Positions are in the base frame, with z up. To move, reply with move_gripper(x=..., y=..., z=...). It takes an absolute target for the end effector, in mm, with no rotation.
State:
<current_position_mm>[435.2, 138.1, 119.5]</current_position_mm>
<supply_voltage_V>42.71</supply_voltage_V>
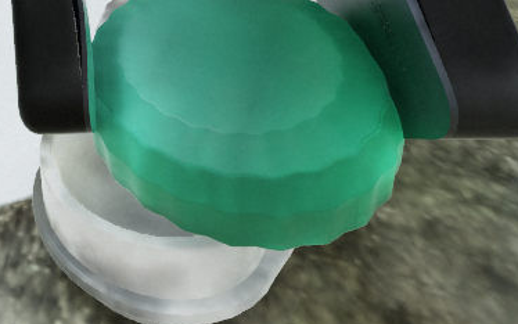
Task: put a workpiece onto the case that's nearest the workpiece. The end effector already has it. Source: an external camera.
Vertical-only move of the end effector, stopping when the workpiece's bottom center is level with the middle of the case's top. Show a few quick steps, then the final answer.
Now at [435.2, 138.1, 119.5]
Move by [0.0, 0.0, -6.9]
x: 435.2 + 0.0 = 435.2
y: 138.1 + 0.0 = 138.1
z: 119.5 - 6.9 = 112.6
=> move_gripper(x=435.2, y=138.1, z=112.6)
